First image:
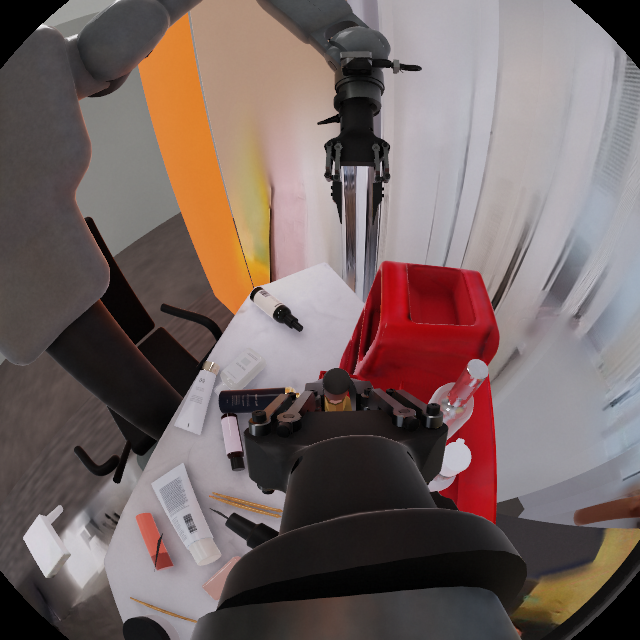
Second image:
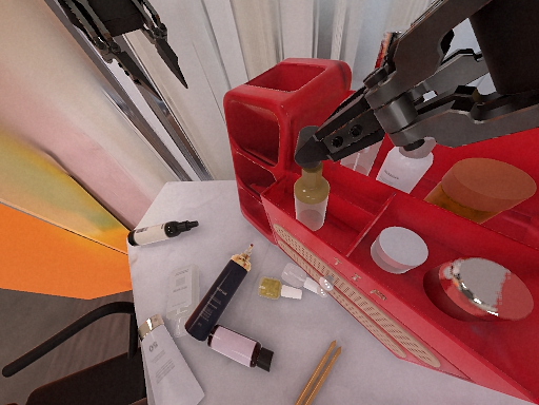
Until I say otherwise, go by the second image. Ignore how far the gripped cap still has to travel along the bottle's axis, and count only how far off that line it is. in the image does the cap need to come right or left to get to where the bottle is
right
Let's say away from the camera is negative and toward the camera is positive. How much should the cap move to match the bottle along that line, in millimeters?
+3.0 mm
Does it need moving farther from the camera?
No.
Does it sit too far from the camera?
Yes.
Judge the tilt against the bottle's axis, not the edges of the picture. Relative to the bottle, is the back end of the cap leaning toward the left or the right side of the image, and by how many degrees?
Toward the right side, 13 degrees
